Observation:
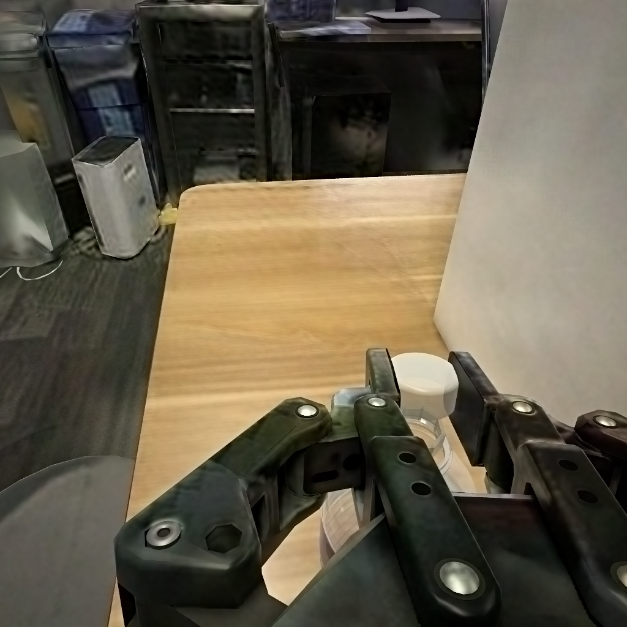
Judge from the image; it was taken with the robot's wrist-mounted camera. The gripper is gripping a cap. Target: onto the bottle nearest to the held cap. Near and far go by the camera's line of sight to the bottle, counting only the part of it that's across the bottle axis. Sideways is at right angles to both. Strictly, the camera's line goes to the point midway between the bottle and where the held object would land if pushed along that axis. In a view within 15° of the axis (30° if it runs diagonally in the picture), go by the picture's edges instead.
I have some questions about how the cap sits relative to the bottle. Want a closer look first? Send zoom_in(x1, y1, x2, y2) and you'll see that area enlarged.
zoom_in(360, 370, 510, 520)
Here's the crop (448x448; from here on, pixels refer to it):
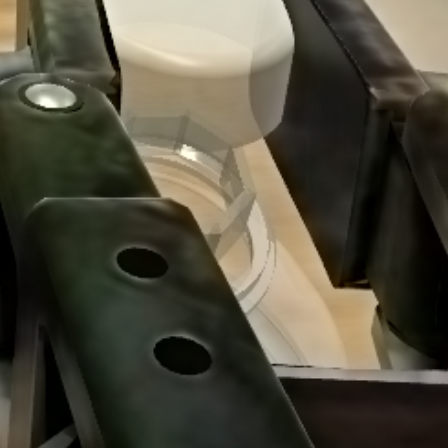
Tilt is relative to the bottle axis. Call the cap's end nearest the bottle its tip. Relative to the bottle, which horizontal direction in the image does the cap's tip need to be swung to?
Left
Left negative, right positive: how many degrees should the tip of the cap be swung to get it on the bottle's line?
-5°
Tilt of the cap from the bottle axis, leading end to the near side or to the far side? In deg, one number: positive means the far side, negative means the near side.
-13
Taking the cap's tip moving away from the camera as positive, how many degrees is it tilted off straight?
-13°
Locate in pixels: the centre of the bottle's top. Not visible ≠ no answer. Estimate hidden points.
(172, 167)
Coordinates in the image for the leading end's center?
(174, 82)
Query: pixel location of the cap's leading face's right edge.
(287, 105)
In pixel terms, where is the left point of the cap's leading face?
(66, 60)
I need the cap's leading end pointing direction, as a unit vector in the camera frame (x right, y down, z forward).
[-0.01, 0.90, 0.43]
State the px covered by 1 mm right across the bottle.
8.5
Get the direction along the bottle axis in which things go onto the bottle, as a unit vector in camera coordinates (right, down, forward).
[-0.02, 0.78, 0.63]
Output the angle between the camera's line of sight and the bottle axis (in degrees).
40
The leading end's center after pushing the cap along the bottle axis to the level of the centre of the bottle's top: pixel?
(154, 162)
